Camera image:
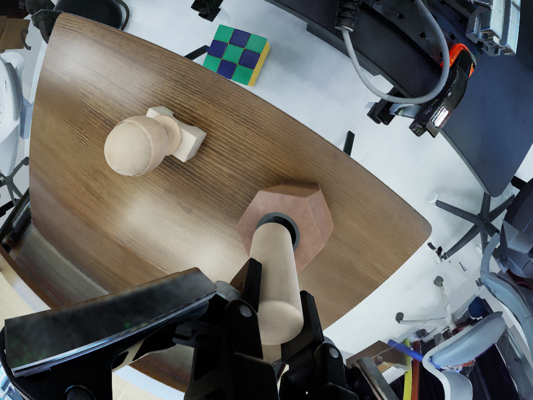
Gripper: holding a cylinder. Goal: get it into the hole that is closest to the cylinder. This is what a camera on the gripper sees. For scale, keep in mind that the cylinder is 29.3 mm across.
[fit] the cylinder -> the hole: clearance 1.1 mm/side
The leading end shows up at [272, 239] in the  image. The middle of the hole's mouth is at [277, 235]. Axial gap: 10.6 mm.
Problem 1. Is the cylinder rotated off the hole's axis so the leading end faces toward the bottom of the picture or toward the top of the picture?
up

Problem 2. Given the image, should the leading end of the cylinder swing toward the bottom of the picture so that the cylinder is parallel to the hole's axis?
yes

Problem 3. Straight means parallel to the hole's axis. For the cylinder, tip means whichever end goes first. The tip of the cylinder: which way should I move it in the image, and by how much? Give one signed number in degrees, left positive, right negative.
-21.5°

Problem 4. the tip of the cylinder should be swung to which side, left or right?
right
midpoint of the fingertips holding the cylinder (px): [271, 288]
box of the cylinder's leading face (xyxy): [253, 221, 291, 256]
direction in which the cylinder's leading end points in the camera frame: [0.03, -0.27, 0.96]
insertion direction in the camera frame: [0.40, -0.14, 0.91]
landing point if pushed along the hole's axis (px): [276, 235]
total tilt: 22.7 degrees
